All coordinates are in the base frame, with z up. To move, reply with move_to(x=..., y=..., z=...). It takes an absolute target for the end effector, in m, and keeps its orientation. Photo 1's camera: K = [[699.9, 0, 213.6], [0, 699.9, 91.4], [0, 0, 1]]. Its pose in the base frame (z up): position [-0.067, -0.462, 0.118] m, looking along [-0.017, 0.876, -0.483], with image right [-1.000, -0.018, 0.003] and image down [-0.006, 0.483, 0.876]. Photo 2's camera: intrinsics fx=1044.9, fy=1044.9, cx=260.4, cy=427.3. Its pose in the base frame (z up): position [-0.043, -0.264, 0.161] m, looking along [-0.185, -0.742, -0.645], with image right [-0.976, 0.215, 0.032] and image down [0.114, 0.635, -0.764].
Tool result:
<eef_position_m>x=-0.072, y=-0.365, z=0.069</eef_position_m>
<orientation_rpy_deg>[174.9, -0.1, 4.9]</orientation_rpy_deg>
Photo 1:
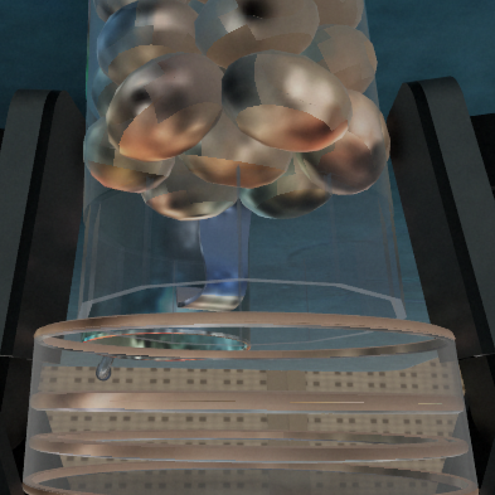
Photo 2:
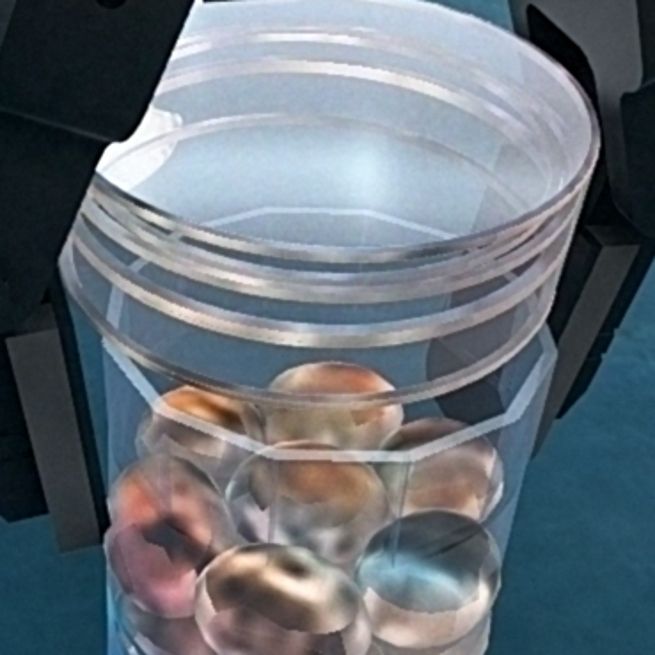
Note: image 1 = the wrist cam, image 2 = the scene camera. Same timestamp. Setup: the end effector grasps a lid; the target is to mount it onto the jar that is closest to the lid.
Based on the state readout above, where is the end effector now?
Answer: x=-0.072, y=-0.365, z=0.069

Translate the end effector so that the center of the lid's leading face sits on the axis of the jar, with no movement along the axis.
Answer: move_to(x=-0.072, y=-0.356, z=0.069)
